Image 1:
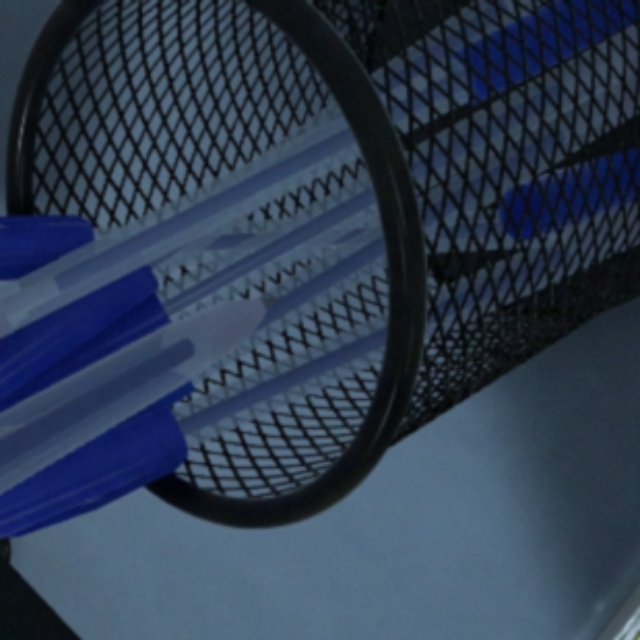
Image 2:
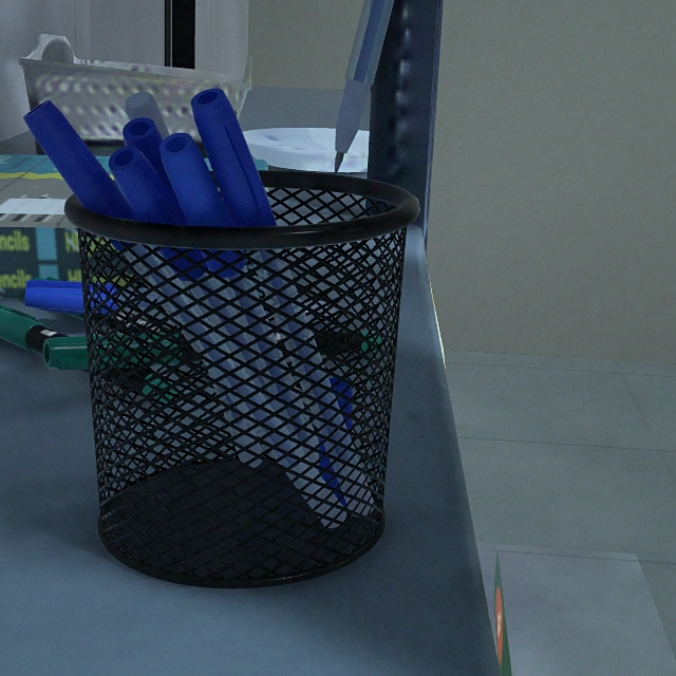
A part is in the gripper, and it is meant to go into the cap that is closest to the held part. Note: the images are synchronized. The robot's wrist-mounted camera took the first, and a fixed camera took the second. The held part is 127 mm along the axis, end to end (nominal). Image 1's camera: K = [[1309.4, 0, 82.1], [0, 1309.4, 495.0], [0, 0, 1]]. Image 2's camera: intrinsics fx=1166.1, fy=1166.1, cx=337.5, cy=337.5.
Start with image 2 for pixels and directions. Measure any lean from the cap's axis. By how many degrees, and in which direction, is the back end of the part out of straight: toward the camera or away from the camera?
7°, away from the camera
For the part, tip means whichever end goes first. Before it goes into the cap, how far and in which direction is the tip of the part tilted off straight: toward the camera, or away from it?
7° toward the camera
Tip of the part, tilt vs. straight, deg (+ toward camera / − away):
7°
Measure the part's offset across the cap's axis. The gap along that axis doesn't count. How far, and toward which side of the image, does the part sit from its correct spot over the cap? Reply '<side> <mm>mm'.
left 0.7mm
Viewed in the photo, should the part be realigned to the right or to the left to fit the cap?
Right
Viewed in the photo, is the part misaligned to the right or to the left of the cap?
Left
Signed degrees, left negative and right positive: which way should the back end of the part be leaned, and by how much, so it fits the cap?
-14°
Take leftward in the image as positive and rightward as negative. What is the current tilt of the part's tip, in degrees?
14°
